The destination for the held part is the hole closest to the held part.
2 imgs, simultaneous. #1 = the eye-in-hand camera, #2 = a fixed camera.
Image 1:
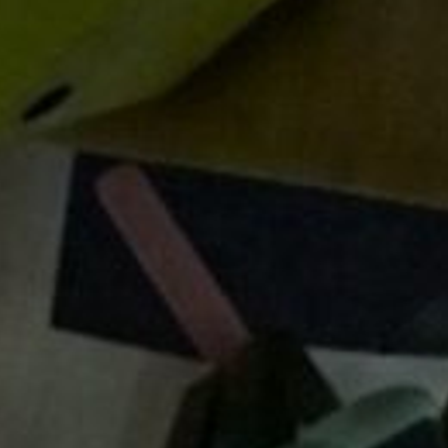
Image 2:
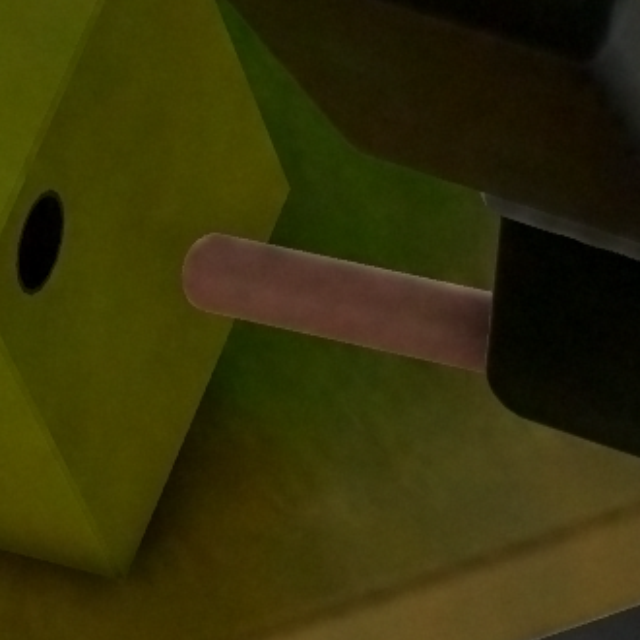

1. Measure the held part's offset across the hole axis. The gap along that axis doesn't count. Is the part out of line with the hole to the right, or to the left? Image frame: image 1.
right

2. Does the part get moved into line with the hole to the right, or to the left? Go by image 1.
left
